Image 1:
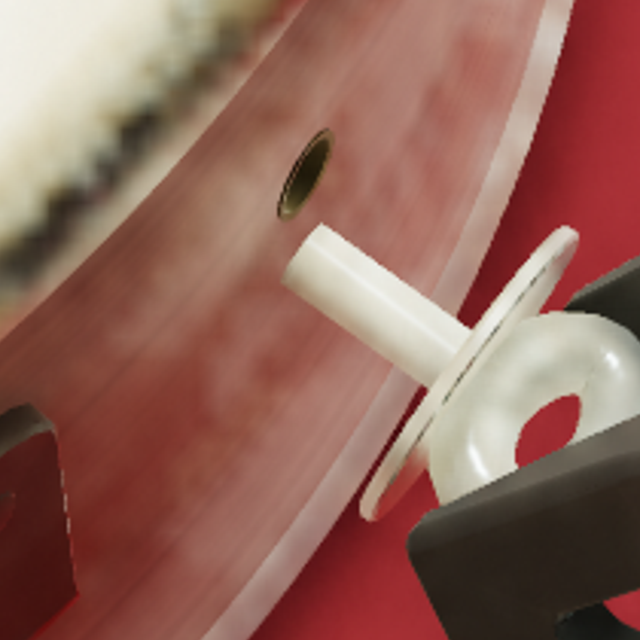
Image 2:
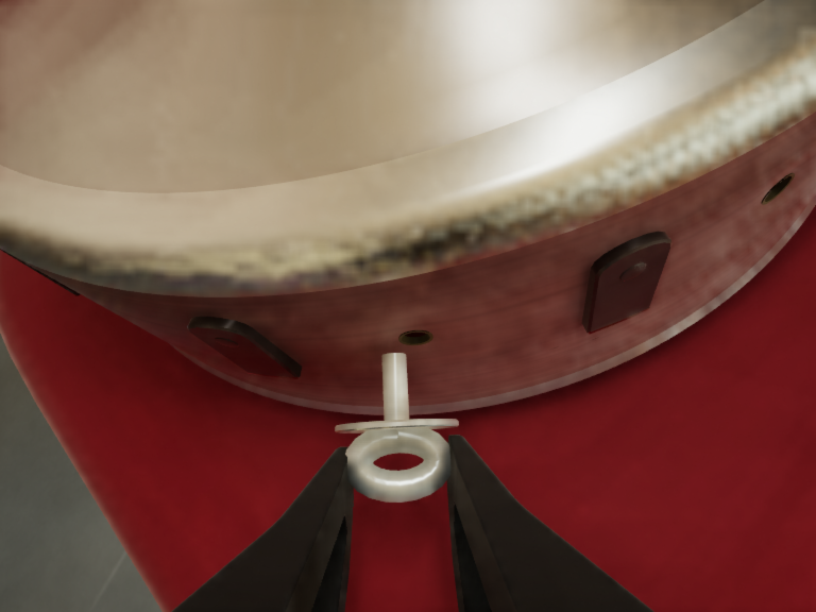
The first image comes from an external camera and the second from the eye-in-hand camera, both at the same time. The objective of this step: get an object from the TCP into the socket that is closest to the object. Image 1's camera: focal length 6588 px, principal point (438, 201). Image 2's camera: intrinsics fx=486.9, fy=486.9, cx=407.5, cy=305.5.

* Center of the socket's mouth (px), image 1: (308, 176)
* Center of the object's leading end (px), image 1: (301, 253)
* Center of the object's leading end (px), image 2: (393, 355)
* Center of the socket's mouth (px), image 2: (415, 338)
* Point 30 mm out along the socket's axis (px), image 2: (426, 476)
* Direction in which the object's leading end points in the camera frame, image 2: [-0.05, -0.96, 0.27]
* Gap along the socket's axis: 3 mm
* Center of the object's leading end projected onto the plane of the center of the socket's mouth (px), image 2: (393, 344)
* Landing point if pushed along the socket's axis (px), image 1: (270, 236)
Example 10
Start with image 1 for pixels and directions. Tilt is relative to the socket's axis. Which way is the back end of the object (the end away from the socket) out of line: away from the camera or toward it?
Away from the camera
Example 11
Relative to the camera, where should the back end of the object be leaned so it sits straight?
Toward the camera
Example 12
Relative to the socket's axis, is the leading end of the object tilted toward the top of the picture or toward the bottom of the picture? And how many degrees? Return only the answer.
8 degrees up
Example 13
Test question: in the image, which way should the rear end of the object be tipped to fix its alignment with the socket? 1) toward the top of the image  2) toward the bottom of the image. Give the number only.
1
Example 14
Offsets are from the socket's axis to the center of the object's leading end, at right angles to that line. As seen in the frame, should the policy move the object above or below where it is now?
Above
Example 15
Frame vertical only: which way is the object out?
Toward the bottom
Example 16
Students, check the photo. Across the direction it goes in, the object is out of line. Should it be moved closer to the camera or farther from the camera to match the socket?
Farther
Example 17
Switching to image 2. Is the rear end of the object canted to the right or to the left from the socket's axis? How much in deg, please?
1 degree left
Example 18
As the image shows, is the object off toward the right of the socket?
No
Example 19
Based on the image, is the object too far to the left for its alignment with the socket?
Yes
